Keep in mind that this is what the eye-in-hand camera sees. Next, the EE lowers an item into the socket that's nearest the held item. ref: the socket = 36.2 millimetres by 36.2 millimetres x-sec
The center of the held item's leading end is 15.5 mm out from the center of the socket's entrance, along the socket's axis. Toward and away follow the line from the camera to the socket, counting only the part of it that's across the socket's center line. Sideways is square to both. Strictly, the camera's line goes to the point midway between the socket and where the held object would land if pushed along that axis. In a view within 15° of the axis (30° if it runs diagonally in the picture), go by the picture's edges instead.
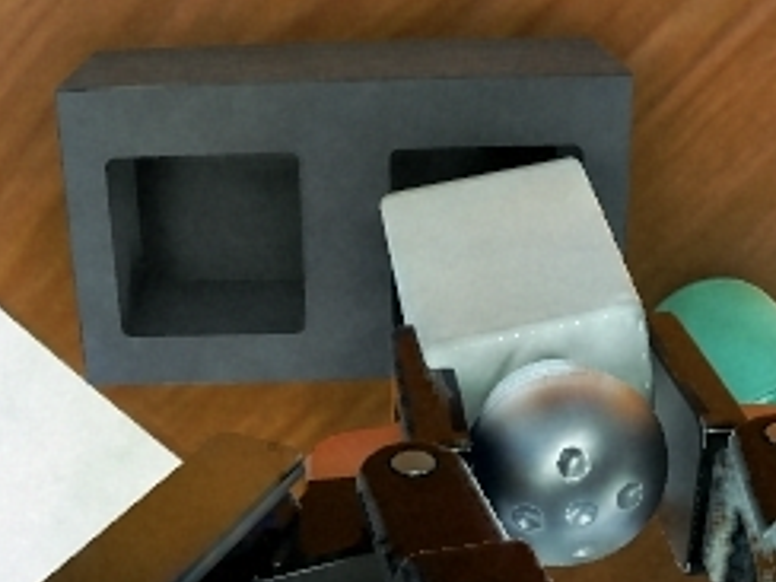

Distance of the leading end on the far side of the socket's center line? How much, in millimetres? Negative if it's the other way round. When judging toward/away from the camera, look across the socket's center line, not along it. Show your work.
Leading end at [495, 268], socket at [486, 239]
Gap along the axis ≈ 15.5 mm
Pushed straight in, it lands at [485, 238]
Its miss has a component of 1.2 px closer to the camera
Scale that way ≈ 4.98 px/mm
Offset = 1.2 / 4.98 = 0.2 mm
Answer: -0.2
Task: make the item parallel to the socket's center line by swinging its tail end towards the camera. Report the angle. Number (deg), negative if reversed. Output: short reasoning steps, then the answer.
If it were straight, the item would be seen about 22° from end-on
It's seen about 23° from end-on
Its tail end leans 23 - 22 = 1° farther from the camera, so its leading end points closer to the camera
Answer: 1
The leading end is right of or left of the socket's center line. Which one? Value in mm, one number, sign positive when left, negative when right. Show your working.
Leading end at [495, 268], socket at [486, 239]
Gap along the axis ≈ 15.5 mm
Pushed straight in, it lands at [485, 238]
Its miss has a component of 1.0 px left
Scale that way ≈ 5.32 px/mm
Offset = 1.0 / 5.32 = 0.2 mm
Answer: 0.2
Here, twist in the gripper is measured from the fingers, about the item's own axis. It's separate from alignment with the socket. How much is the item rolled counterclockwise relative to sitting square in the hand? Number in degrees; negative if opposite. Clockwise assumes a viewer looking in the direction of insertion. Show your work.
Across its leading end, its midline runs from [397, 287] to [592, 248]
Square in the fingers, that would run from [395, 272] to [593, 263]
So it's rolled about 10° counterclockwise
Answer: 10
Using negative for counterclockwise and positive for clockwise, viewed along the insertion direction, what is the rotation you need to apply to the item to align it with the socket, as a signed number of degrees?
+10°
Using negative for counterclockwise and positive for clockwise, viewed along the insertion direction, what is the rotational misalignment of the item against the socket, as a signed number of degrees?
-10°
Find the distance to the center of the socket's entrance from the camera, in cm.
22.1 cm
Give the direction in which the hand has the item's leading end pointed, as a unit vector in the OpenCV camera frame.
[-0.03, -0.32, 0.95]
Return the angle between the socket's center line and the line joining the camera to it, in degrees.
21°
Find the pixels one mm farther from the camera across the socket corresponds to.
5.0
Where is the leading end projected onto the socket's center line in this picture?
[497, 268]
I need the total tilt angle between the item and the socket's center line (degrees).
0°
